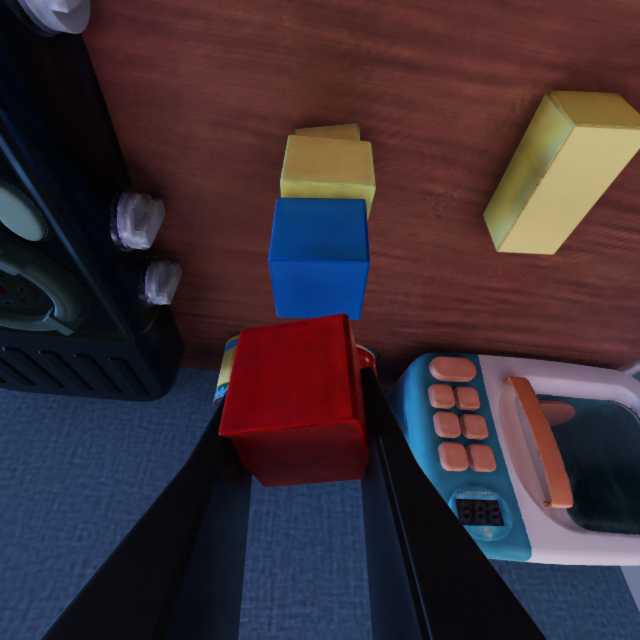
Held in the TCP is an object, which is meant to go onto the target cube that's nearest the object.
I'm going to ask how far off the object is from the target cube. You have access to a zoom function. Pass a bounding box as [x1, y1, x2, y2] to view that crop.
[130, 150, 480, 500]
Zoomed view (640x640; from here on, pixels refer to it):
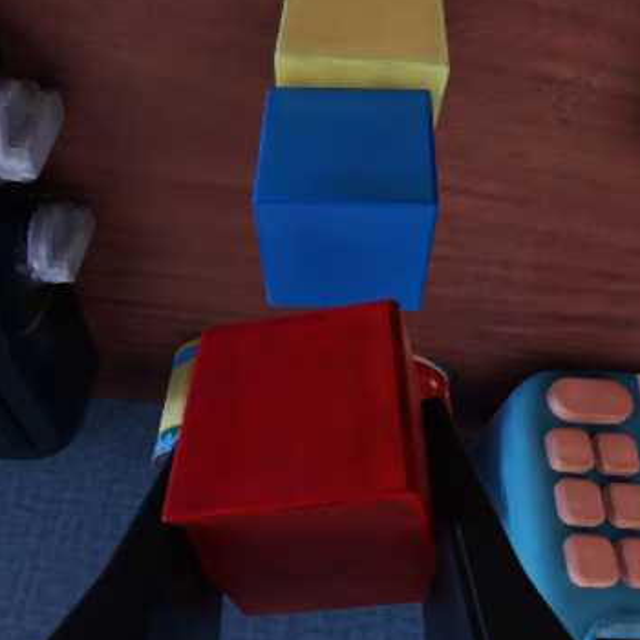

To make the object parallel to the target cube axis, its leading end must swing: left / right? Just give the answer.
right

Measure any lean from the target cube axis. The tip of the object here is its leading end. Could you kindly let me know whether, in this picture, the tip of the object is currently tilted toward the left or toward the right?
The tip is tilted toward the left.

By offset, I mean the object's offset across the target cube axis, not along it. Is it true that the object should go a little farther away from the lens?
No

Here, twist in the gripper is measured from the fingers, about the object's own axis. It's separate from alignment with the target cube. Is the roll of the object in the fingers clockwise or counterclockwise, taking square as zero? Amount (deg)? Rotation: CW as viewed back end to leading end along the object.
counterclockwise, 13°

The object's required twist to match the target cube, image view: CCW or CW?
CW

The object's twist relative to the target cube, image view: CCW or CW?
CCW

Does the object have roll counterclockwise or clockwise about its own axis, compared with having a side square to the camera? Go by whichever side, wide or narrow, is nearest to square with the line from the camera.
counterclockwise

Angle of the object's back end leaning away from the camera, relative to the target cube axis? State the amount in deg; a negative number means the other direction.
-10

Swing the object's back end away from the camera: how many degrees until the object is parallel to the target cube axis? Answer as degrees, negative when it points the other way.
10
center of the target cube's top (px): [345, 262]
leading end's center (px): [321, 377]
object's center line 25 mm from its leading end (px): [316, 531]
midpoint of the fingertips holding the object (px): [330, 426]
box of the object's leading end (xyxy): [196, 294, 428, 442]
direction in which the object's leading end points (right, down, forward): [0.00, -0.71, 0.71]
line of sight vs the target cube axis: 51°
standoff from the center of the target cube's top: 20.7 mm
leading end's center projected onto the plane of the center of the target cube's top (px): [328, 273]
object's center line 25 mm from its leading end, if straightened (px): [310, 543]
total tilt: 10°
